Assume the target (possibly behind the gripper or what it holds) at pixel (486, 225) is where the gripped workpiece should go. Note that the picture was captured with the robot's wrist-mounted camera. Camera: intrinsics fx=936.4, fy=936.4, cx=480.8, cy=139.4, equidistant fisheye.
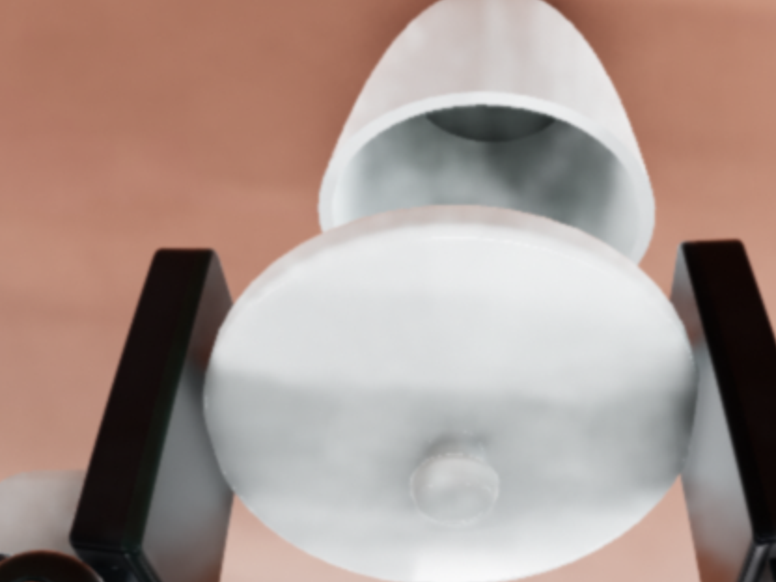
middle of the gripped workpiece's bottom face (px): (452, 410)
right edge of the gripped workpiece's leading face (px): (689, 407)
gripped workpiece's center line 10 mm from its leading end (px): (454, 480)
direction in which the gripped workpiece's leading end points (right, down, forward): [-0.04, -0.45, 0.89]
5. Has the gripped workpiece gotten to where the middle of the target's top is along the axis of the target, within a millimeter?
no
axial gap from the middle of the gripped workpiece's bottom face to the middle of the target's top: 29.4 mm
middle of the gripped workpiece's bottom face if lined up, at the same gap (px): (479, 423)
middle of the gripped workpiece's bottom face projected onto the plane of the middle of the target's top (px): (464, 212)
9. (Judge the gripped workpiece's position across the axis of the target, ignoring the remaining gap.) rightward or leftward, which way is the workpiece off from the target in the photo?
leftward
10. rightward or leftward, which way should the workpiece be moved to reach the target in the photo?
rightward
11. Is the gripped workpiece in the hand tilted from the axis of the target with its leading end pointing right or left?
left
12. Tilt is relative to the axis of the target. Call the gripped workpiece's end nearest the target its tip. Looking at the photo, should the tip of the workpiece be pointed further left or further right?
It should be pointed further right.
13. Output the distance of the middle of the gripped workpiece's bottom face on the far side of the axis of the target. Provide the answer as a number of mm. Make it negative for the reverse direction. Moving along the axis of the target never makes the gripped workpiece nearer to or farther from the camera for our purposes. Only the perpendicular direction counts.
-2.2
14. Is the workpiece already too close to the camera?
Yes
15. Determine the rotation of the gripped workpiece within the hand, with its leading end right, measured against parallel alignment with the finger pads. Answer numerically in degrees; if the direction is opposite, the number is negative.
-1
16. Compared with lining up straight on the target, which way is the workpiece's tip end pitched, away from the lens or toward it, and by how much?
Away from the lens, 14°
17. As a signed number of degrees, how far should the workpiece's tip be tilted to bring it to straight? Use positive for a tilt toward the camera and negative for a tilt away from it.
+14°
